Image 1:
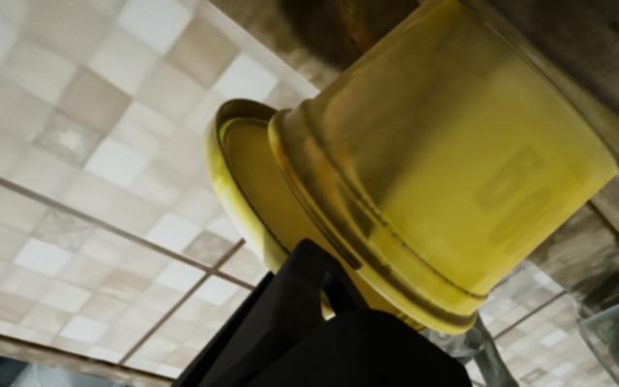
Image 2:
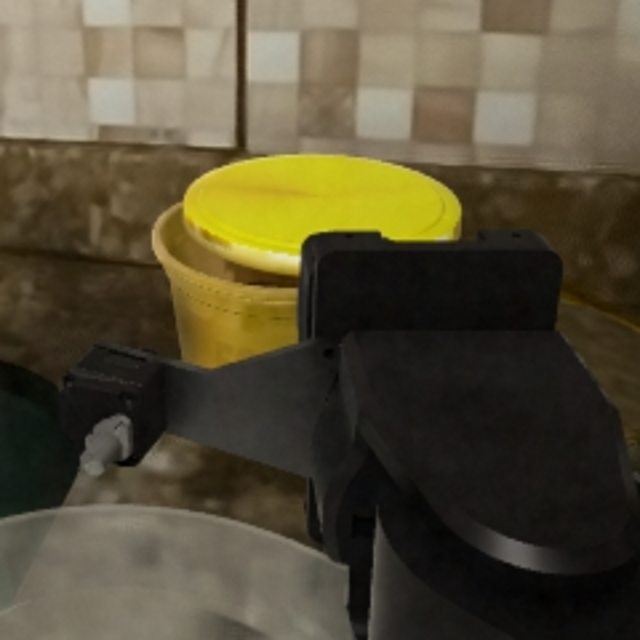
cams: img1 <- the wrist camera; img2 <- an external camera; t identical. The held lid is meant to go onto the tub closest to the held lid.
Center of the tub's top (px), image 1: (372, 213)
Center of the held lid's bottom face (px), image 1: (334, 203)
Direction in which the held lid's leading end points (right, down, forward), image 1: [0.68, -0.64, -0.35]
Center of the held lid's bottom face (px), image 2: (317, 217)
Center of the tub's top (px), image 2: (280, 230)
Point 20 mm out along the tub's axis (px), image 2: (280, 188)
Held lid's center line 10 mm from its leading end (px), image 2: (318, 196)
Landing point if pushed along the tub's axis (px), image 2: (317, 230)
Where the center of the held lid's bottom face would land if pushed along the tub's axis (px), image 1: (345, 192)
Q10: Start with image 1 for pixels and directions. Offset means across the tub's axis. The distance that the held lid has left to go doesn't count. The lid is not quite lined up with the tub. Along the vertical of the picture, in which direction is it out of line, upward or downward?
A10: Upward
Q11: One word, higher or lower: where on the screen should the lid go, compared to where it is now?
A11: lower
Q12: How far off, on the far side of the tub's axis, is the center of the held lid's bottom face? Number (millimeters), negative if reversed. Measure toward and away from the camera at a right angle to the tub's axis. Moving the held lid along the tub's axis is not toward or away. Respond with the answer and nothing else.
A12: -8.3
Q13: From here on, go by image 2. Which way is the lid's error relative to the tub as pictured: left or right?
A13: Right
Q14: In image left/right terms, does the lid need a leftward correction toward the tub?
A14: Yes
